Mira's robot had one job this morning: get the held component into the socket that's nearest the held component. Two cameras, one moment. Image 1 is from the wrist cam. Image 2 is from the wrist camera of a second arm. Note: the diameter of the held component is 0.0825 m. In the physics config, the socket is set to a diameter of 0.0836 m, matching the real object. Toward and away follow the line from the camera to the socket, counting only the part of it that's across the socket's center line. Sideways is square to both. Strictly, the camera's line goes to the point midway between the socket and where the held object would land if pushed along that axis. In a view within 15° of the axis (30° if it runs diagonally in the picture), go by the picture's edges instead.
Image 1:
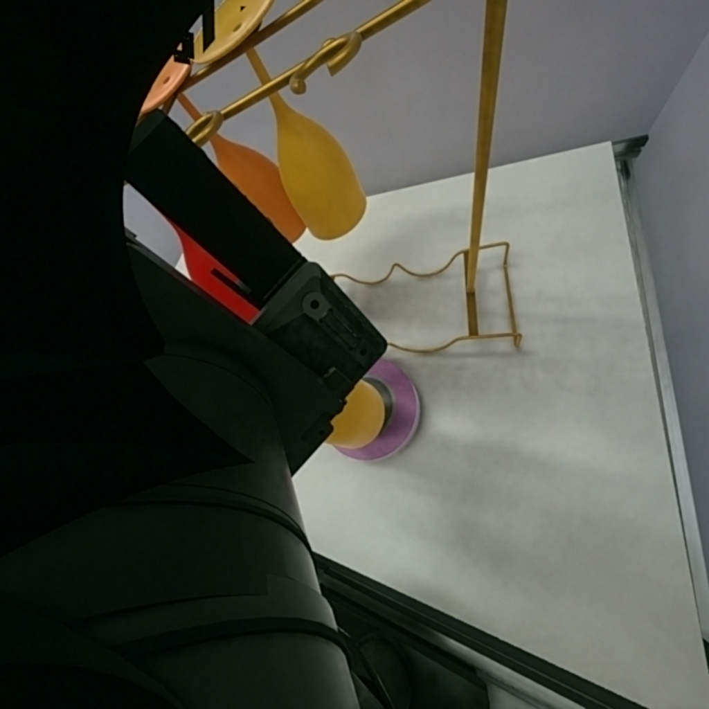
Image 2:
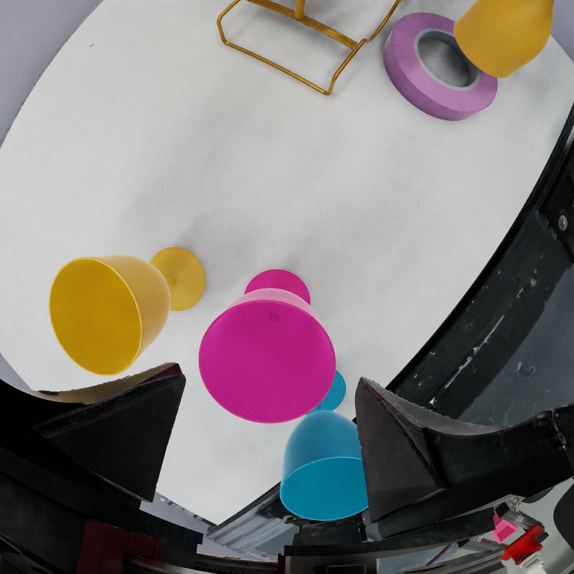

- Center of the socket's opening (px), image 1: (364, 404)
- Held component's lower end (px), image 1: (352, 412)
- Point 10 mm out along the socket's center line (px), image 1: (362, 403)
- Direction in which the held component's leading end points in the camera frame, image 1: [0.38, 0.36, 0.85]
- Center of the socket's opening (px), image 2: (448, 57)
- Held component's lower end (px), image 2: (486, 45)
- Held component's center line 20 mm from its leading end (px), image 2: (495, 37)
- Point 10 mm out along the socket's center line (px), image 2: (452, 54)
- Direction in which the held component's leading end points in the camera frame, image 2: [0.02, -0.19, 0.98]
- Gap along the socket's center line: 54.0 mm
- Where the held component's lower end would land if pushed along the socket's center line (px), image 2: (462, 65)
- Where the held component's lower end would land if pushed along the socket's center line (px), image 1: (366, 418)
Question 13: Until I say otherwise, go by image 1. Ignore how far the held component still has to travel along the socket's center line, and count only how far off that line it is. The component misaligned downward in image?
Yes
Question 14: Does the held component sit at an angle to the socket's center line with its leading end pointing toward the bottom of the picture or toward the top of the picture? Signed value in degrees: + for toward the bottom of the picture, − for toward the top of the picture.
0
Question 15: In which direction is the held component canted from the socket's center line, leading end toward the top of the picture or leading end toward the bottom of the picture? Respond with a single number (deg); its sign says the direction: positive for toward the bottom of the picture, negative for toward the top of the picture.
0
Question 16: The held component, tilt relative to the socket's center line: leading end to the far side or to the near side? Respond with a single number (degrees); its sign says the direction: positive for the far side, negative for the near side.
-1
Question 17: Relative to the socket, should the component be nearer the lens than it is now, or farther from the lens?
Farther
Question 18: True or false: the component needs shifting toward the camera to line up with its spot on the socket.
False
